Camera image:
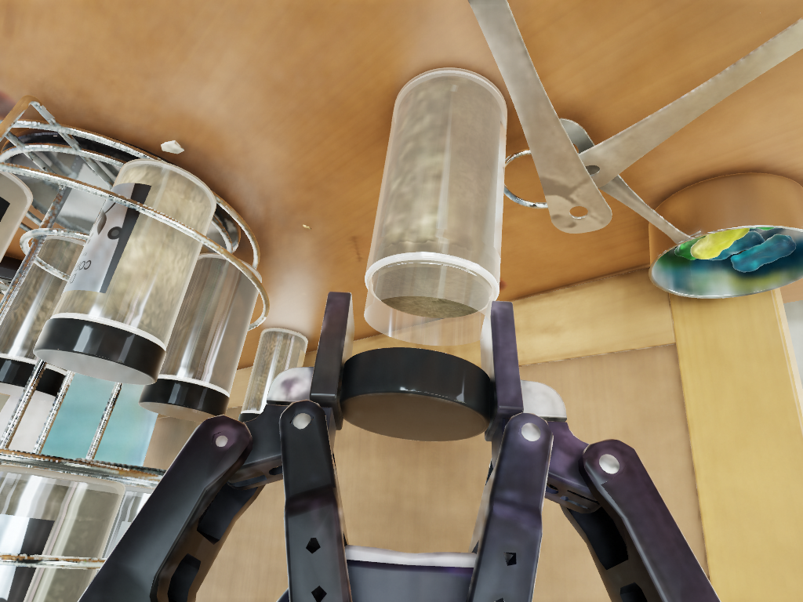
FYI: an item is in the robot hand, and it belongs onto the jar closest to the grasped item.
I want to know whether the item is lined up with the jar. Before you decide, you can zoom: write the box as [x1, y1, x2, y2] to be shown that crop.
[290, 240, 520, 470]
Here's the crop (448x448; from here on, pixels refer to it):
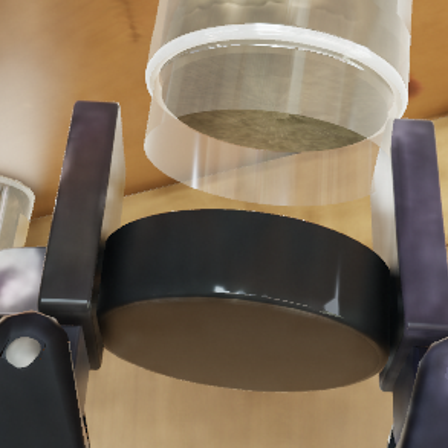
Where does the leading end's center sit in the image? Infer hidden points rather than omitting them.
(245, 271)
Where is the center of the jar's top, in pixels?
(273, 107)
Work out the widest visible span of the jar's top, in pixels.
228
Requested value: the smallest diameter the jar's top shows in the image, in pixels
96
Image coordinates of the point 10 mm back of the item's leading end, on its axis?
(239, 333)
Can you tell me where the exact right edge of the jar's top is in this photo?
(387, 119)
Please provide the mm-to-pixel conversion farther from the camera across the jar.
2.6
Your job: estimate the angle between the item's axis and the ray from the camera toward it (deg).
68
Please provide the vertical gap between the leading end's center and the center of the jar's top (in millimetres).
27.5
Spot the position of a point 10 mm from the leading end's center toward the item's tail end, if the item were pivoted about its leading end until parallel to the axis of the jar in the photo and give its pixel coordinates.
(238, 335)
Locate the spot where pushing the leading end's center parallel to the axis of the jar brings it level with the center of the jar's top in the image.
(263, 111)
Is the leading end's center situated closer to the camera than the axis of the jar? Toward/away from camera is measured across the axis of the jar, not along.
No
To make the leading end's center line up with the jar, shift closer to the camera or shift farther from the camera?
Closer
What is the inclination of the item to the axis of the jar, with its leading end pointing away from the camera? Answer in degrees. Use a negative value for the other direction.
6
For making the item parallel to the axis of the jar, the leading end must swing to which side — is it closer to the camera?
Yes
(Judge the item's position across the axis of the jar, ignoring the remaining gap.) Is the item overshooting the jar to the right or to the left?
left
